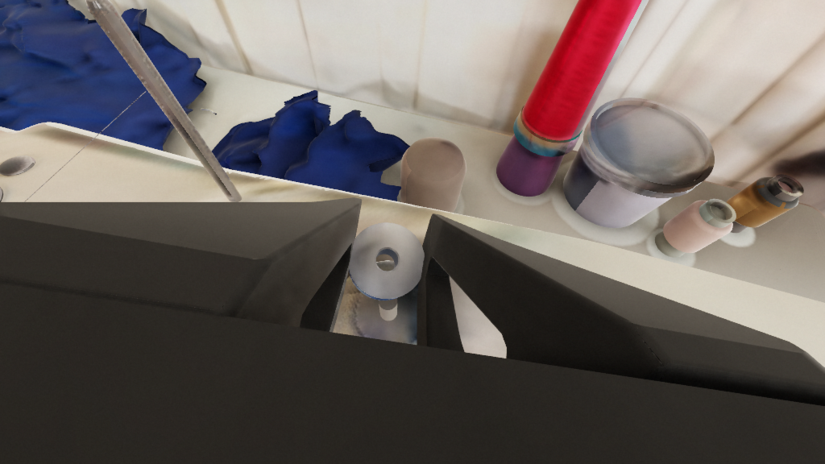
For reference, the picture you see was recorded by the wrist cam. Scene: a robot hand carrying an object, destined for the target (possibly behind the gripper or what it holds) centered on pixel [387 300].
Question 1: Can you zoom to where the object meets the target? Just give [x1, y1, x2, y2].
[340, 210, 470, 340]
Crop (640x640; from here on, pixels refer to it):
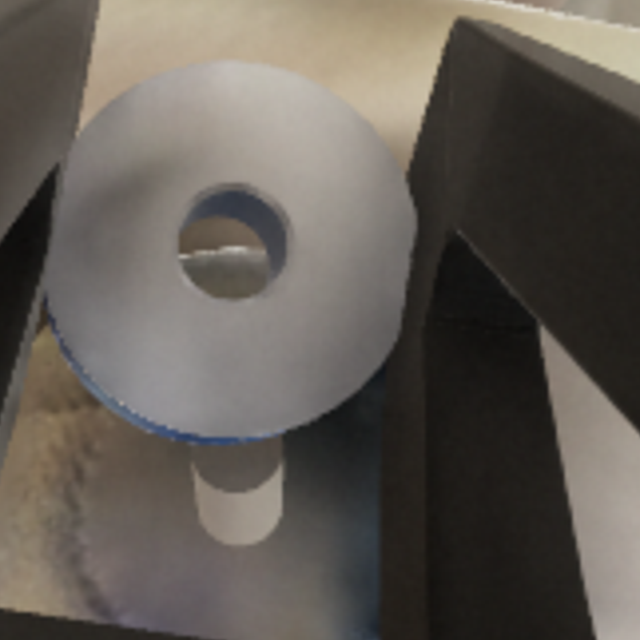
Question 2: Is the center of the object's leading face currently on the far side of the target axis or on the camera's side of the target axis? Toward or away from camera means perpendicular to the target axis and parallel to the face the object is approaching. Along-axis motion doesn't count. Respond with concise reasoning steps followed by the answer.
Lower end at (218, 266), target at (236, 447)
Gap along the axis ≈ 5.7 mm
Pushed straight on, it lands at (220, 303)
Its miss has a component of 144.8 px away from the camera
Scale that way ≈ 15.45 px/mm
Offset = 144.8 / 15.45 = 9.4 mm
Answer: far side
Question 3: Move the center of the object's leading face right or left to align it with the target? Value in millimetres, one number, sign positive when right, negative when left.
0.4
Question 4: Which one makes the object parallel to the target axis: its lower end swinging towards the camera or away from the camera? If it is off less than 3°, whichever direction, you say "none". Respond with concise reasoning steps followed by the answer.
Lower end at (218, 266)
10 mm back along its center line: (235, 240)
If it were straight, that would be at (213, 193)
The difference has a component of 45.3 px towards the camera
At about 16.62 px/mm, that's 45.3 / 16.62 = 2.7 mm
Its top leans asin(2.7 / 10) = 16° that way, so its lower end points away from the camera
Answer: towards
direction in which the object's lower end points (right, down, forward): [-0.17, 0.23, 0.96]
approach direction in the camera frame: [-0.04, 0.48, 0.87]
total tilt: 17°
